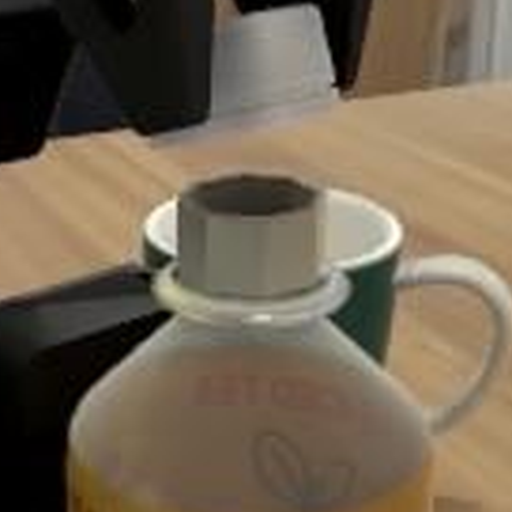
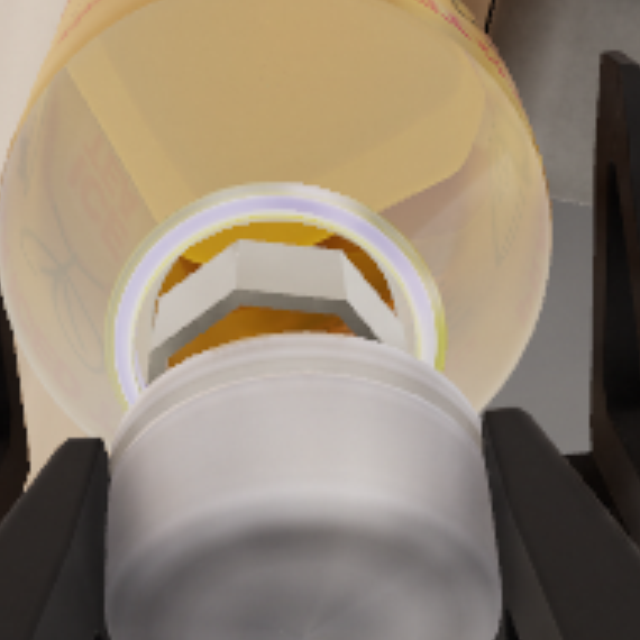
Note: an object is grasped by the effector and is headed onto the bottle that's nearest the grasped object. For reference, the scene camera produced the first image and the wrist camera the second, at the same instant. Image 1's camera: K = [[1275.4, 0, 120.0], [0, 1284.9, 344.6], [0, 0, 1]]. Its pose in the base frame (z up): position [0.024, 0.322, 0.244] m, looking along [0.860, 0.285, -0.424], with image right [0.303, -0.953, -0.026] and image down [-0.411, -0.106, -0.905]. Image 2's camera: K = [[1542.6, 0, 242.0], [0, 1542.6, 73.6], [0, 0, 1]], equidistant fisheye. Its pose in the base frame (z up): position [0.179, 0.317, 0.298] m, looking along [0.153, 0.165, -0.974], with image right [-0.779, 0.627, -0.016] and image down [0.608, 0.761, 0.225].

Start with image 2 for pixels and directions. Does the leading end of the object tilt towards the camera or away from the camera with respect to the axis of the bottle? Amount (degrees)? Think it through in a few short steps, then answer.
Leading end at (299, 476)
10 mm back along its center line: (302, 571)
If it were straight, that would be at (301, 540)
The difference has a component of 34.9 px away from the camera
At about 11.59 px/mm, that's 34.9 / 11.59 = 3.0 mm
Its back end leans asin(3.0 / 10) = 17° that way, so its leading end points towards the camera
=> towards, 17°
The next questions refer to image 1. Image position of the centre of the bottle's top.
(252, 195)
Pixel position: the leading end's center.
(244, 129)
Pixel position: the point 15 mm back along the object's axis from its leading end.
(226, 30)
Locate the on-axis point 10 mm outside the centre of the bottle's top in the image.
(253, 133)
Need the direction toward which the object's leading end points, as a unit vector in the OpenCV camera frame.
[0.20, 0.96, 0.18]
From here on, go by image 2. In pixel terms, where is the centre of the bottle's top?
(275, 415)
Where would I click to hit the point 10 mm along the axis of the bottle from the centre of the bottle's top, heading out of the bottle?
(276, 470)
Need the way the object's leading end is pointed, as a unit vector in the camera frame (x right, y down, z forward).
[0.00, -0.51, 0.86]
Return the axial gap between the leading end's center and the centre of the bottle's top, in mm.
10.9 mm
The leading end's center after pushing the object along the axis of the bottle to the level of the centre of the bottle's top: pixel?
(296, 416)
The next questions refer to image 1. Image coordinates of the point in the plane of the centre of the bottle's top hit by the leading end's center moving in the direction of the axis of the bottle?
(243, 197)
